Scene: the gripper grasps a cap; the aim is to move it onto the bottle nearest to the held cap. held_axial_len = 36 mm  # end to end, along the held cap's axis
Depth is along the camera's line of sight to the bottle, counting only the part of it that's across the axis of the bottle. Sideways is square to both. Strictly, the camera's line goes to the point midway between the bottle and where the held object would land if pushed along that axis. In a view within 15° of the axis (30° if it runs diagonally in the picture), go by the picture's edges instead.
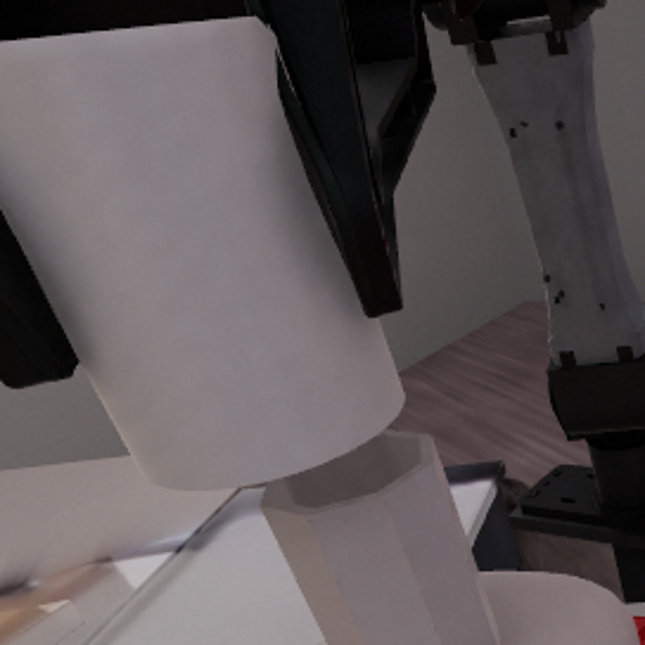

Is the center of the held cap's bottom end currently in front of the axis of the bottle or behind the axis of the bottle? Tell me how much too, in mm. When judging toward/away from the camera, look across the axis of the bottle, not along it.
5.6 mm in front
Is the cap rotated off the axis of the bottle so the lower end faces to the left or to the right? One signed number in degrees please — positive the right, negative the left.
0
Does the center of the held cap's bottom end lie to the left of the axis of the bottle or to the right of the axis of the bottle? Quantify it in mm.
4.9 mm left
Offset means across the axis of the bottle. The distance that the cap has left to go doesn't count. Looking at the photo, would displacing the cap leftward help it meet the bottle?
No
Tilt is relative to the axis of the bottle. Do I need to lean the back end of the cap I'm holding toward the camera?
No.
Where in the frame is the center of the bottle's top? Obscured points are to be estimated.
(350, 468)
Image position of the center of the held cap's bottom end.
(278, 424)
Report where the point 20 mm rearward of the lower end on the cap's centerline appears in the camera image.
(194, 232)
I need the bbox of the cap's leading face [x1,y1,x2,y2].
[139, 372, 405, 491]
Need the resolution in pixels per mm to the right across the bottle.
9.1
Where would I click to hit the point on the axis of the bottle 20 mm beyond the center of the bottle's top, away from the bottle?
(283, 306)
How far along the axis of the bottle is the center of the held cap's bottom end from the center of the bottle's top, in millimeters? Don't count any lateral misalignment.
9.7 mm
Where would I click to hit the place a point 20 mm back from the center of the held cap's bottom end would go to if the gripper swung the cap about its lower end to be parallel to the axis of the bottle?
(192, 231)
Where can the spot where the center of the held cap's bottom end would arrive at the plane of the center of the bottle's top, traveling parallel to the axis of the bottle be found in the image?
(313, 502)
